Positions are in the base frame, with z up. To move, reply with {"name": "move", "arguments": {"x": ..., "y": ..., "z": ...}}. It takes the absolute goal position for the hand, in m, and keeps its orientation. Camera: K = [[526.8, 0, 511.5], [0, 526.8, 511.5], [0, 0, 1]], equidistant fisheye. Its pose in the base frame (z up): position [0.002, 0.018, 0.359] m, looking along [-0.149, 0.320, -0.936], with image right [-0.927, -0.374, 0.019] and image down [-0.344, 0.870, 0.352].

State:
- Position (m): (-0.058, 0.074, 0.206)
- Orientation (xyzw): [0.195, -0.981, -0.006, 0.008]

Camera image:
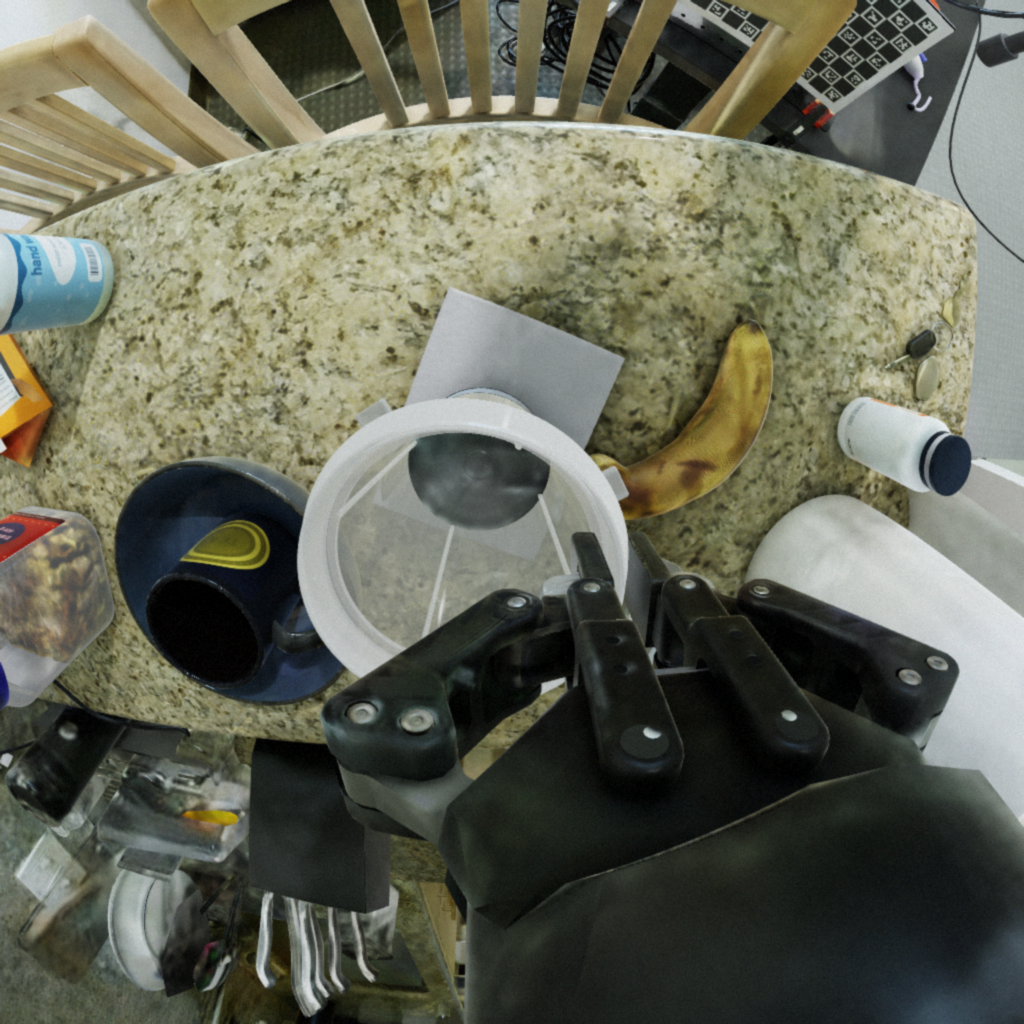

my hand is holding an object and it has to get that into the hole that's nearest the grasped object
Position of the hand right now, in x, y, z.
(-0.058, 0.074, 0.206)
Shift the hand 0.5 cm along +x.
{"name": "move", "arguments": {"x": -0.053, "y": 0.074, "z": 0.206}}
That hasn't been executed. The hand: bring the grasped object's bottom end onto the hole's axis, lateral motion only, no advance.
{"name": "move", "arguments": {"x": -0.059, "y": 0.079, "z": 0.206}}
